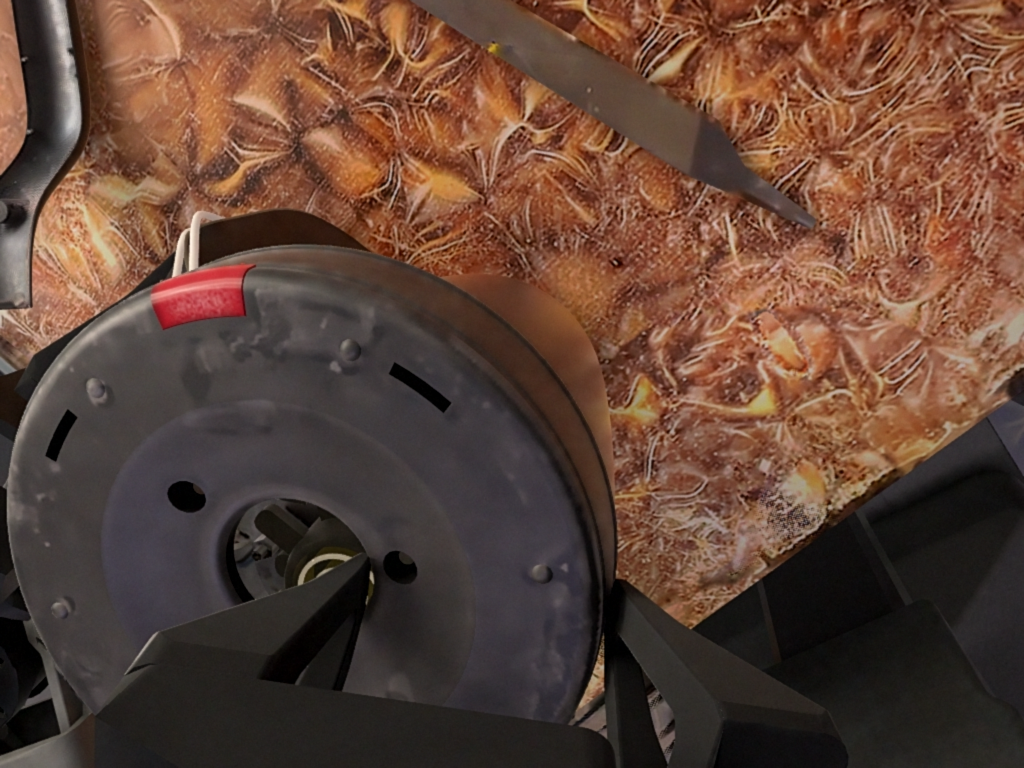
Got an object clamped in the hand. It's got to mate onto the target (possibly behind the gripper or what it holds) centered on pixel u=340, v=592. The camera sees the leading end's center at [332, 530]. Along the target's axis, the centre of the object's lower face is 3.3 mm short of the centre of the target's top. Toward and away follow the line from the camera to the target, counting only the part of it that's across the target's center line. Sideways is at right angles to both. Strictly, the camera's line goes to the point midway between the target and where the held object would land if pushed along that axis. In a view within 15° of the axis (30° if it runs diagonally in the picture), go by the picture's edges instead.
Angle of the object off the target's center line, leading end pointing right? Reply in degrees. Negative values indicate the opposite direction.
0

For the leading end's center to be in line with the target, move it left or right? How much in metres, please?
0.0124 m right

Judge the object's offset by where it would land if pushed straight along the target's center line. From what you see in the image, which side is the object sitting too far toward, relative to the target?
The left

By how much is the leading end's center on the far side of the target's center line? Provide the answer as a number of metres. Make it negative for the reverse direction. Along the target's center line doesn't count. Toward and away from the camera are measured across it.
-0.0174

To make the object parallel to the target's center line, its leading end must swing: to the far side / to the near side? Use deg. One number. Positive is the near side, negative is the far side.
0

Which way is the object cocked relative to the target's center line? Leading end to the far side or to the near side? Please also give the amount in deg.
0 degrees

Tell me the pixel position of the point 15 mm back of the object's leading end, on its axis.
[308, 558]

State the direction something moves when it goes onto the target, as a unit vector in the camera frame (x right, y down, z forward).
[0.18, -0.29, 0.94]

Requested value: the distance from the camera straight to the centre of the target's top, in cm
23.2 cm

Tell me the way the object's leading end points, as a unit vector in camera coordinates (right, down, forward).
[0.17, -0.28, 0.94]

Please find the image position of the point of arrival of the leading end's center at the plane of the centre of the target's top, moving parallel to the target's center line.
[336, 525]

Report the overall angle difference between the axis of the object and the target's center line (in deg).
0
